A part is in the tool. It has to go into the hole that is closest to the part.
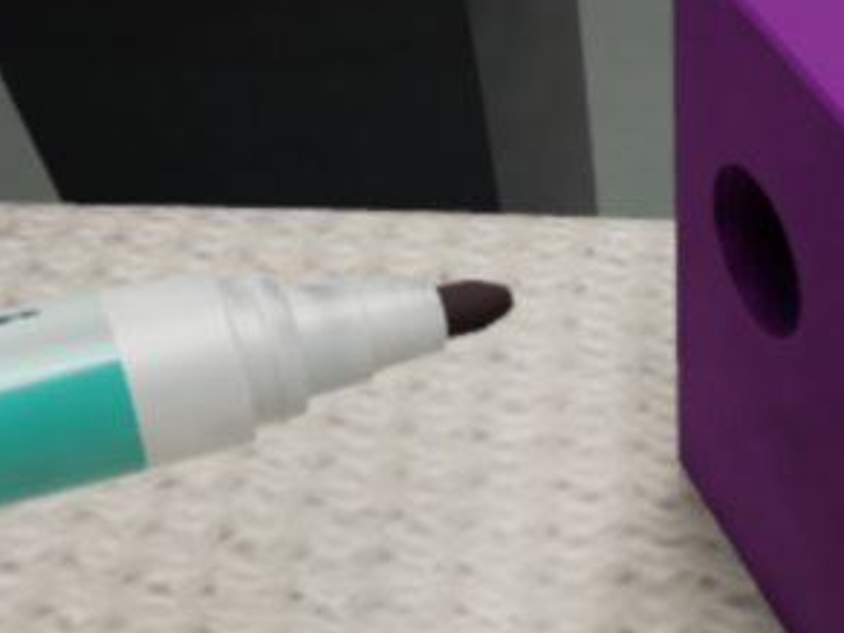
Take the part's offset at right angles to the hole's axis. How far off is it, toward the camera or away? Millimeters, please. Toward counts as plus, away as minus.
+3 mm
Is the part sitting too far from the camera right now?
No
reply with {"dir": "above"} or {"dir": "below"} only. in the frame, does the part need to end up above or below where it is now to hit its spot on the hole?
{"dir": "below"}
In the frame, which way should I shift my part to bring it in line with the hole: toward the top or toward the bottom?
bottom
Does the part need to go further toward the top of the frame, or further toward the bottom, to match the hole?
Further toward the bottom
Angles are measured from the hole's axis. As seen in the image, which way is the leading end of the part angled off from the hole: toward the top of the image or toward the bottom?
bottom
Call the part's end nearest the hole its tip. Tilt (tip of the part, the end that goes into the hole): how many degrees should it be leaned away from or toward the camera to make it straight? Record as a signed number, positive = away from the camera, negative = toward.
-8°
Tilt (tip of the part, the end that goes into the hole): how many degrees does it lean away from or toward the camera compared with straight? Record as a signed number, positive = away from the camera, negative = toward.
8°
